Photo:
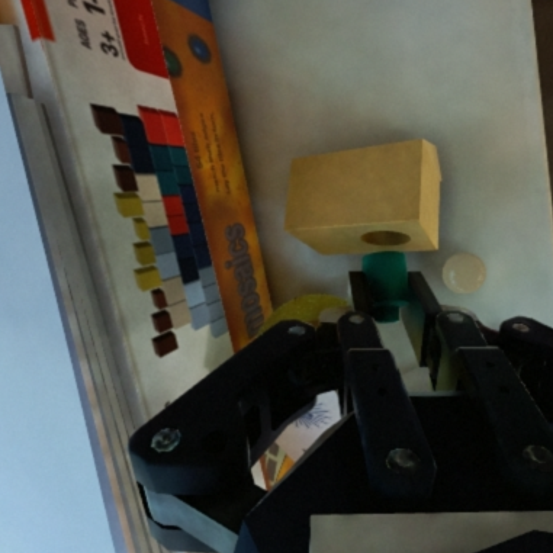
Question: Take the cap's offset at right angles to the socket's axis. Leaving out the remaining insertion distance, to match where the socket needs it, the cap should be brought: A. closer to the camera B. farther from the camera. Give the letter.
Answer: A

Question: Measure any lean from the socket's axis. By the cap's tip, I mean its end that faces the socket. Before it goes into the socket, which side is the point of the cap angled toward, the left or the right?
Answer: It's angled toward the left.
